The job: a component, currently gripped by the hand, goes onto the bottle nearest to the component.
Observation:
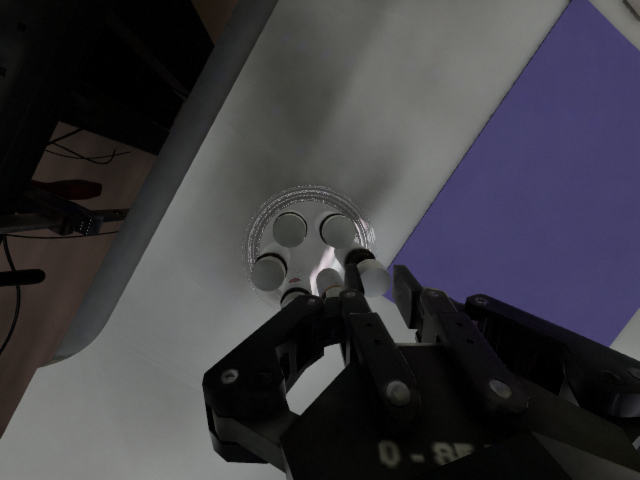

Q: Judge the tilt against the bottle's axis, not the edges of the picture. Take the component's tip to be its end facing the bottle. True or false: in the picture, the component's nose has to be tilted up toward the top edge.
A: False
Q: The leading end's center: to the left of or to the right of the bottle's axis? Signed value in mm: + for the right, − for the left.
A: 1
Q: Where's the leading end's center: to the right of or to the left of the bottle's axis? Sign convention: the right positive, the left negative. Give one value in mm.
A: 1
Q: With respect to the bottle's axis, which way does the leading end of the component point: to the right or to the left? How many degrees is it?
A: 0.3° left
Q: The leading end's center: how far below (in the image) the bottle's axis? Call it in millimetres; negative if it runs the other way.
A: 1
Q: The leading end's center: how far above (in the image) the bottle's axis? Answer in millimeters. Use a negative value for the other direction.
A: -1
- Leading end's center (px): (368,273)
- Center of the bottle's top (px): (363,267)
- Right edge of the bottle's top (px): (376,267)
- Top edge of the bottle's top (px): (363,254)
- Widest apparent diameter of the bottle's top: 26 px
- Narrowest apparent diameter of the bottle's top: 25 px
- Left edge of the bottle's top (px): (350,267)
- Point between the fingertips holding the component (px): (372,278)
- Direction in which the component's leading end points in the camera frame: [-0.08, -0.34, 0.94]
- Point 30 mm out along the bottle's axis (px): (376,279)
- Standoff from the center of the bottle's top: 9 mm
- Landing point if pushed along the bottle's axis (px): (365,269)
